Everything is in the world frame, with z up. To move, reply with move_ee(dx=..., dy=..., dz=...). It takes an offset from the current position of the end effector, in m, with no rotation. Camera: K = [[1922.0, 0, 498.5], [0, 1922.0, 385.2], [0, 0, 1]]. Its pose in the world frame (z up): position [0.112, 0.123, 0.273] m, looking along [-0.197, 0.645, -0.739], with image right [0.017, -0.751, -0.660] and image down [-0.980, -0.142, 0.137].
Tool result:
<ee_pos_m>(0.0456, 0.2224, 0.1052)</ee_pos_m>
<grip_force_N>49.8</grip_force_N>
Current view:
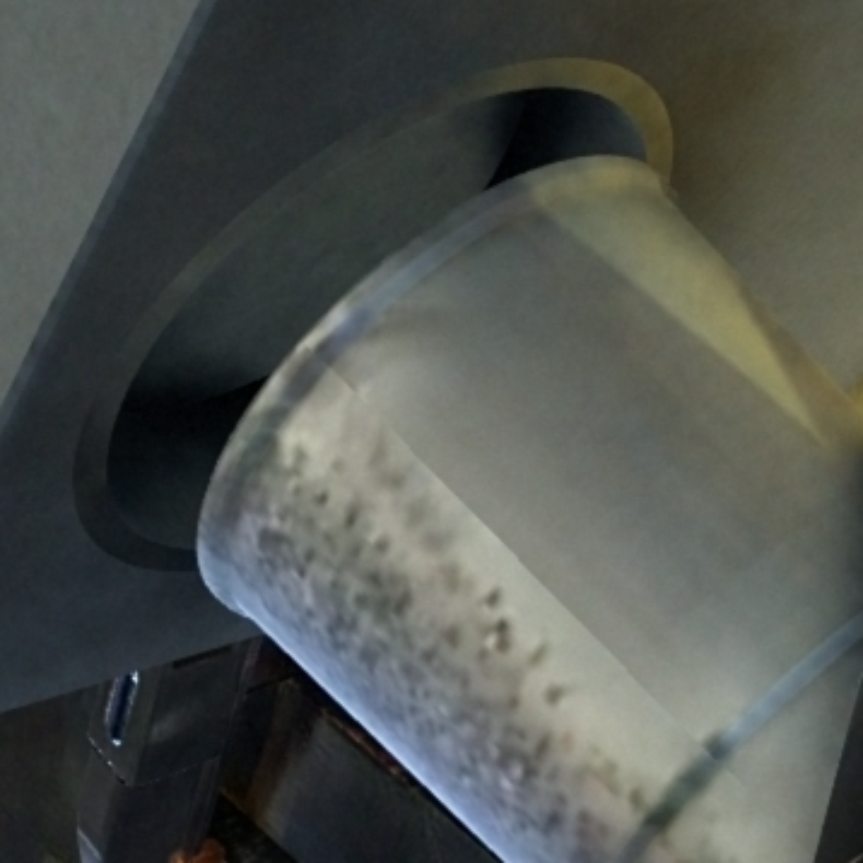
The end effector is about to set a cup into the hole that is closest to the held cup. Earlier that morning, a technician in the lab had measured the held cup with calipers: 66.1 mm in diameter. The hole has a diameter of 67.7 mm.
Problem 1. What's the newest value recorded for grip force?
49.8 N
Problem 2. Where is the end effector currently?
(0.0456, 0.2224, 0.1052)
